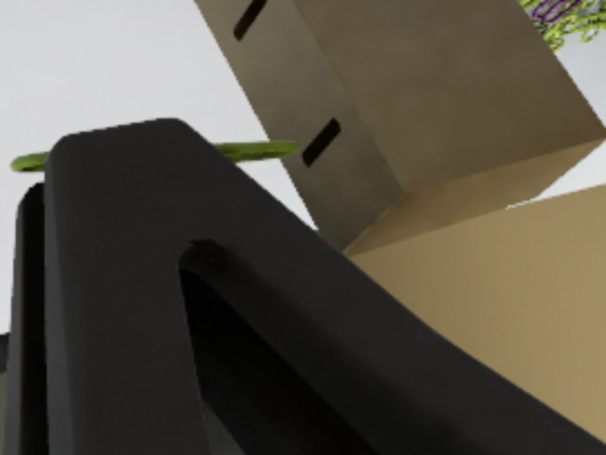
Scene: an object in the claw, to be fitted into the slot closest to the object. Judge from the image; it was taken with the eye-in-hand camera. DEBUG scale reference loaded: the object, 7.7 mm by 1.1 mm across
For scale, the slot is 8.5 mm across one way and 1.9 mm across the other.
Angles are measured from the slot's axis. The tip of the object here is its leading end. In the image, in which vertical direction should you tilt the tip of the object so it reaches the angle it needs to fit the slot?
Up
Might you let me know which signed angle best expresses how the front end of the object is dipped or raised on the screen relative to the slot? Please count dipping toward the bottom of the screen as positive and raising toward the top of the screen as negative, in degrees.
+7.5°
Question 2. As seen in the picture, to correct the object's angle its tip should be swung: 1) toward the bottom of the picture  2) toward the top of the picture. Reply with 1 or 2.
2
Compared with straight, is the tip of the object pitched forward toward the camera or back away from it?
The tip is pitched forward toward the camera.
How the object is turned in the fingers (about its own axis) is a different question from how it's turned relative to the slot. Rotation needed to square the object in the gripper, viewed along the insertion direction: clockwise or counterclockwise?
Counterclockwise
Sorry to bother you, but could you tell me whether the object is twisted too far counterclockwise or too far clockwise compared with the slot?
Clockwise
